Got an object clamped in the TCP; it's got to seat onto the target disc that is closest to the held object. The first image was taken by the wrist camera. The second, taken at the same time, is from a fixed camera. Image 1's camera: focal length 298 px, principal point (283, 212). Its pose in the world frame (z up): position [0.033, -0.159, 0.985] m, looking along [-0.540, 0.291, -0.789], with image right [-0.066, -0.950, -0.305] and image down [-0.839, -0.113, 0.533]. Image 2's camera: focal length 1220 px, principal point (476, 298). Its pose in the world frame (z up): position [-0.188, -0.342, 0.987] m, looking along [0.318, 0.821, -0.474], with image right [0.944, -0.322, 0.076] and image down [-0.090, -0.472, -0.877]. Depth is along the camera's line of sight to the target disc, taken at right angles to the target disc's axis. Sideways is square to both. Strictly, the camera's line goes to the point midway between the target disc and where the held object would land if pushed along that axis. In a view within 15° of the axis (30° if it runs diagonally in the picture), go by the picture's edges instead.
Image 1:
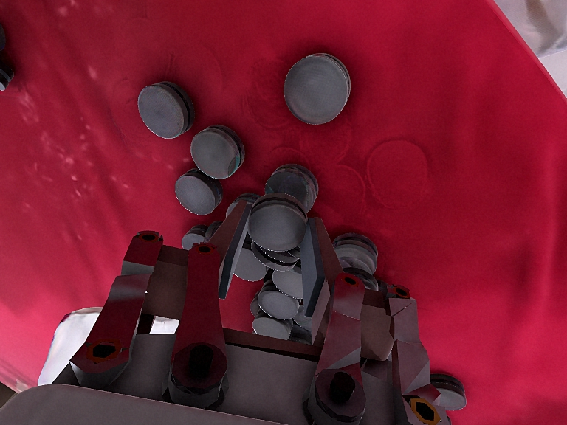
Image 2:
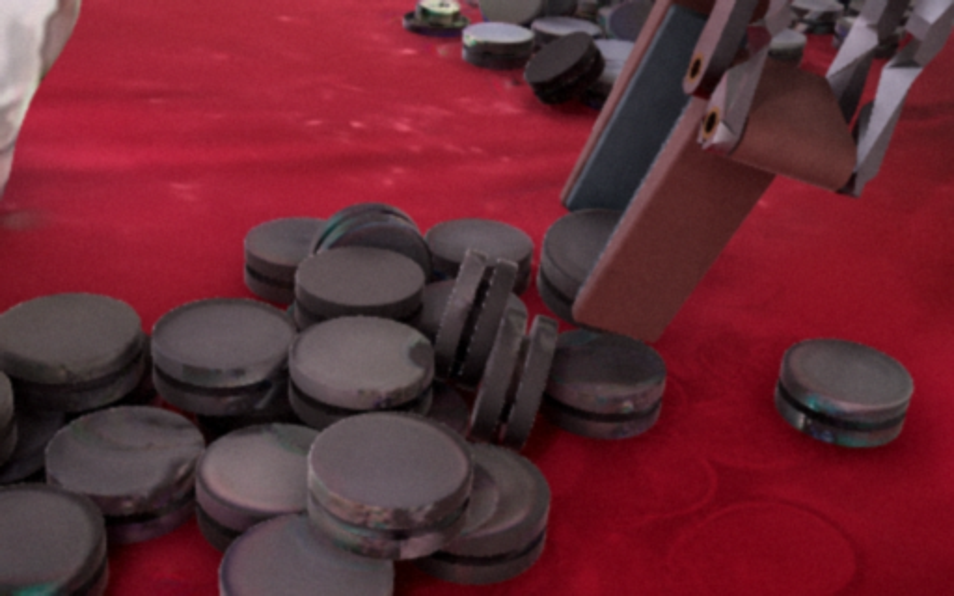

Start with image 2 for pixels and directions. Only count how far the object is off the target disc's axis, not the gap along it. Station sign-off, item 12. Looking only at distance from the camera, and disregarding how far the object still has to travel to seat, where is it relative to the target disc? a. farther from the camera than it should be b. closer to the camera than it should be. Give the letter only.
b
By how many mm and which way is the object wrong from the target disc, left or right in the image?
2.1 mm left
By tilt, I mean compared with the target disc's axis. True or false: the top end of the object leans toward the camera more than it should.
True
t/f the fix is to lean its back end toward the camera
false
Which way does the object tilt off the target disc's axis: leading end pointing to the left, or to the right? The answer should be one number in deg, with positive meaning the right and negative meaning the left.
-3
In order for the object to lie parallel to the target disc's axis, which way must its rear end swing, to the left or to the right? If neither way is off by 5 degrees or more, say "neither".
neither
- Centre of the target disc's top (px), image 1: (288, 195)
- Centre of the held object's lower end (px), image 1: (278, 216)
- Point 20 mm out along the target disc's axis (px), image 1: (278, 212)
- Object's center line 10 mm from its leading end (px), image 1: (276, 226)
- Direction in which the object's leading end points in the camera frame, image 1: [0.10, -0.59, 0.80]
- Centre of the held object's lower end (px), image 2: (603, 290)
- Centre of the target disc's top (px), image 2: (601, 360)
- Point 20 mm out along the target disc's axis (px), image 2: (612, 291)
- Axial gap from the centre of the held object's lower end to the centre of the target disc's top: 20.6 mm
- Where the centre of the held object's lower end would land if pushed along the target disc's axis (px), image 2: (593, 361)
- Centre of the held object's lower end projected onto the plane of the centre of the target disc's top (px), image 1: (288, 198)
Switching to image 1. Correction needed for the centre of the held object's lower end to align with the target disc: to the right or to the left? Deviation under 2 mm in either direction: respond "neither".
neither
